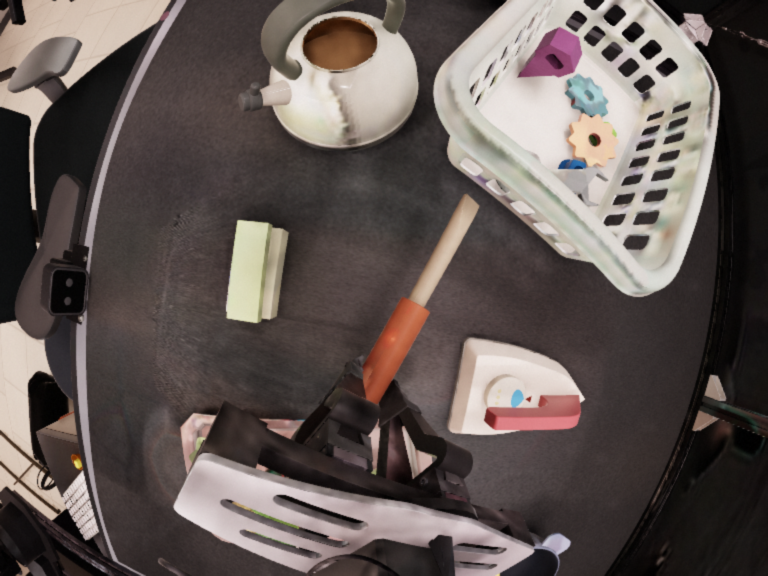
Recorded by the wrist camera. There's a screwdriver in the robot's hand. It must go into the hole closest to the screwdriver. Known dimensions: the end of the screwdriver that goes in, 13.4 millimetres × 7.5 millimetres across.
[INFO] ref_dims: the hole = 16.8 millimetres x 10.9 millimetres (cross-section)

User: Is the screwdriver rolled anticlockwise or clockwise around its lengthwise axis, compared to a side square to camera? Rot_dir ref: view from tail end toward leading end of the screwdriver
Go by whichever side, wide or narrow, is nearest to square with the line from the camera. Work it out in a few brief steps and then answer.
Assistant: Across its leading end, its midline runs from (465, 193) to (478, 205)
Square to the camera, that would run from (463, 194) to (481, 204)
So it's rolled about 33° clockwise
So: Clockwise

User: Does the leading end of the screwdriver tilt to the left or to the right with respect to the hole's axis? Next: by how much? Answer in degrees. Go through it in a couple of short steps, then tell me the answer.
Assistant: Leading end at (472, 199)
50 mm back along its center line: (437, 265)
If it were straight, that would be at (434, 264)
The difference has a component of 3.0 px to the right
At about 1.61 px/mm, that's 3.0 / 1.61 = 1.9 mm
Its tail end leans asin(1.9 / 50) = 2° that way, so its leading end points to the left
So: 2° left

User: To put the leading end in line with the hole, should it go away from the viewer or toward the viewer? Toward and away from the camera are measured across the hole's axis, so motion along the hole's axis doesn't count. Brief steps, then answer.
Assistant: Leading end at (472, 199), hole at (554, 61)
Gap along the axis ≈ 156.7 mm
Pushed straight in, it lands at (551, 56)
Its miss has a component of 2.8 px toward the viewer
Scale that way ≈ 0.79 px/mm
Offset = 2.8 / 0.79 = 3.5 mm
So: Away

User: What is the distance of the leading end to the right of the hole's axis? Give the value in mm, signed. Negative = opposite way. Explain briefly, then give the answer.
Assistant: Leading end at (472, 199), hole at (554, 61)
Gap along the axis ≈ 156.7 mm
Pushed straight in, it lands at (551, 56)
Its miss has a component of 4.9 px to the left
Scale that way ≈ 1.2 px/mm
Offset = 4.9 / 1.2 = 4.1 mm
So: -4.1

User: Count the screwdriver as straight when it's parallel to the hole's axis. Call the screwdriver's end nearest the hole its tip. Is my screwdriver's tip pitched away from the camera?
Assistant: Yes.

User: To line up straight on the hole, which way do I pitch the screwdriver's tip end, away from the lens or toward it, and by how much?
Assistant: Toward the lens, 5°
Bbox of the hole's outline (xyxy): [545, 53, 563, 69]
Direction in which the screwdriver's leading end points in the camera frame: [0.49, -0.87, 0.08]
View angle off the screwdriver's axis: 65°
